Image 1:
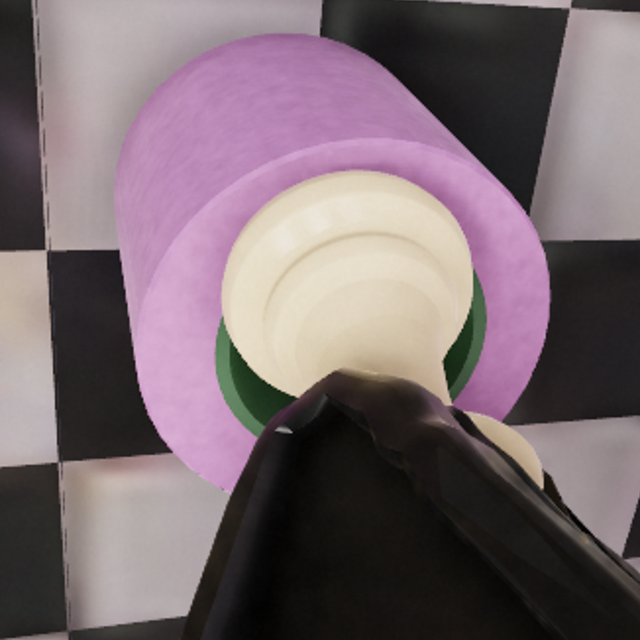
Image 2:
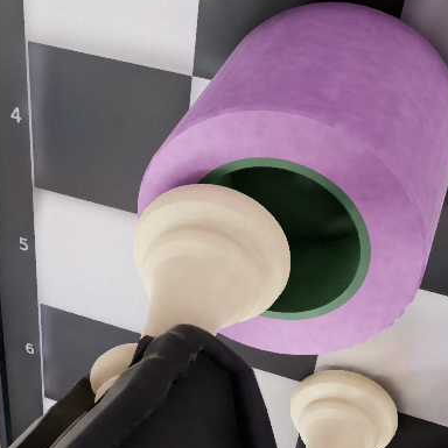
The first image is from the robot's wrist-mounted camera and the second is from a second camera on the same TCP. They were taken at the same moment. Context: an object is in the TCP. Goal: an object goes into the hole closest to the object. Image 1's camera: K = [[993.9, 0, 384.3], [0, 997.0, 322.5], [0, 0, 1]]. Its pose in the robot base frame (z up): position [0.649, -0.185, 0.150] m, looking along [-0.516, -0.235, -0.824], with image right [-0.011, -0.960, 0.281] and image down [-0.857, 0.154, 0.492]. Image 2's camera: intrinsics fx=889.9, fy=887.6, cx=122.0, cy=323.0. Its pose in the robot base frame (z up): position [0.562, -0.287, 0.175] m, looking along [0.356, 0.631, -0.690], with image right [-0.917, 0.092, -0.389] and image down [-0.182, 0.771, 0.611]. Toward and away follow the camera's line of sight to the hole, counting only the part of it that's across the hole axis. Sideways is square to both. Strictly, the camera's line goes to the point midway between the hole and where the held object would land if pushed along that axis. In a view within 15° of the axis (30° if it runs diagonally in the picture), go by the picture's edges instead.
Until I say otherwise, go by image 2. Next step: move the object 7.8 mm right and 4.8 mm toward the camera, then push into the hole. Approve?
No. Tilt the object's back end 4° left, pivoting on its leading end. Then make that move, and guide it straight in.
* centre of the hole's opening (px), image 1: [355, 345]
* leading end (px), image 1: [345, 279]
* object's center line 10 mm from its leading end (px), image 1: [366, 335]
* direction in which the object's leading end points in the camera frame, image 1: [-0.23, -0.55, 0.80]
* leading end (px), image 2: [213, 247]
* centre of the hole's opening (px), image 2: [272, 243]
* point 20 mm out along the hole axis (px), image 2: [233, 321]
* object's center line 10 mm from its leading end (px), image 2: [196, 287]
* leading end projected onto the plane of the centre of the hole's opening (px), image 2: [217, 241]
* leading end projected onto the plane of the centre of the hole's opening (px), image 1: [341, 272]
